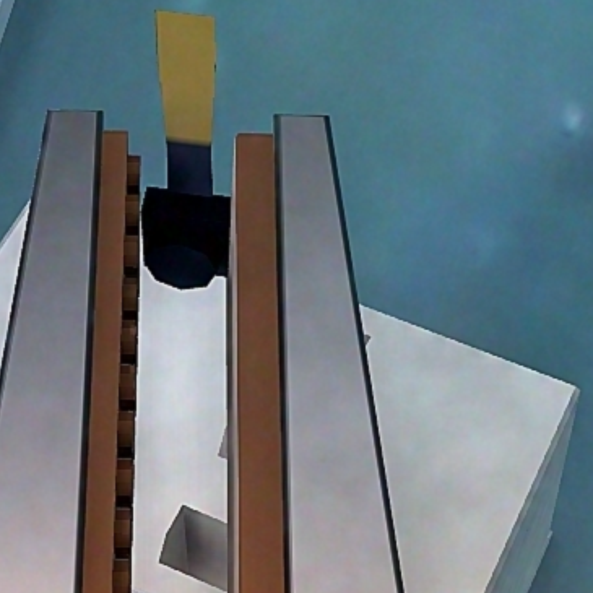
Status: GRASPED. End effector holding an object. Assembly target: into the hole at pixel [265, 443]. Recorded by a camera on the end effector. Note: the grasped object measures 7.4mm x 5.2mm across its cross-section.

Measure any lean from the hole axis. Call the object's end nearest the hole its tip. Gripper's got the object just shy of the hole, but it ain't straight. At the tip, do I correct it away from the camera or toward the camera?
Away

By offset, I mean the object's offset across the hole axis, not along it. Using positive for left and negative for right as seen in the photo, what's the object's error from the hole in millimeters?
+6.5 mm

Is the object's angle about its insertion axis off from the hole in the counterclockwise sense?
Yes.

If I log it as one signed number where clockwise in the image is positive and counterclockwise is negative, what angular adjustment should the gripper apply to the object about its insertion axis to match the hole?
17°

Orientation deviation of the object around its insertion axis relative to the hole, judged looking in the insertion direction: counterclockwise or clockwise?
counterclockwise

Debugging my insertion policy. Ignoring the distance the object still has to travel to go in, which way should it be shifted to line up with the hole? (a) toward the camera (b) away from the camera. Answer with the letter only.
b

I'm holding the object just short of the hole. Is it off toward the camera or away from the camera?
It's off toward the camera.

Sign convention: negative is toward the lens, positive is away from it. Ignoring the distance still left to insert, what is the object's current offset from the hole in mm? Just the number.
-1.9

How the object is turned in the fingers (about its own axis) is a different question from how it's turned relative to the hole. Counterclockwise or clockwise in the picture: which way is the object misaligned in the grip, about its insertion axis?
clockwise
